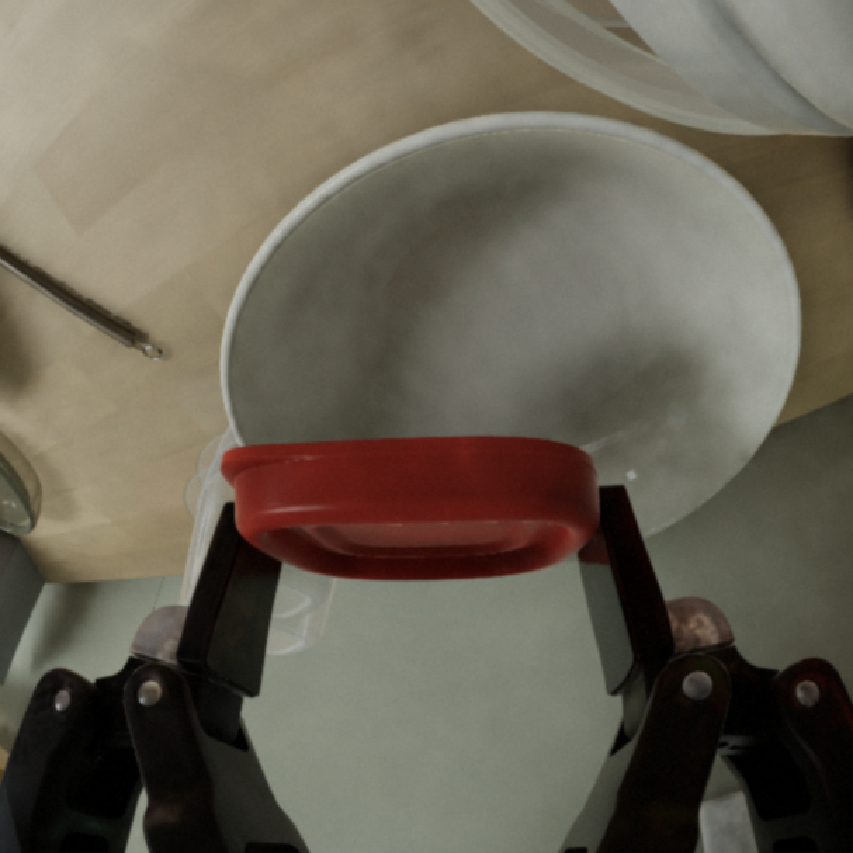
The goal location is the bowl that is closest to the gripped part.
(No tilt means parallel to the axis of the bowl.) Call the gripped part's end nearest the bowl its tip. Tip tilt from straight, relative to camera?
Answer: 18° toward the camera.
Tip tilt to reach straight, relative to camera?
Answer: 18° away from the camera.
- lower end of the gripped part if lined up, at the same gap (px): (538, 506)
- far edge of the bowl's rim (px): (517, 571)
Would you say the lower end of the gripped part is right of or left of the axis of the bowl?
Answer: left
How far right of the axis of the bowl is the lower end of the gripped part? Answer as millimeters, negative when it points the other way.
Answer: -25.5
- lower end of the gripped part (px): (414, 503)
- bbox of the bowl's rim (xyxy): [232, 132, 792, 571]
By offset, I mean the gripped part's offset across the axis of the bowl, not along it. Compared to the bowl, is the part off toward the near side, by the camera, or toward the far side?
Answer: Toward the near side, 4.2 mm.
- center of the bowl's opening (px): (527, 439)
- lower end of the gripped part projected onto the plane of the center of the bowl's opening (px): (418, 434)
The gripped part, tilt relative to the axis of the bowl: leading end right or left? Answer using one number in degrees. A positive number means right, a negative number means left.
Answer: 0
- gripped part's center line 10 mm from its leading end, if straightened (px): (413, 545)
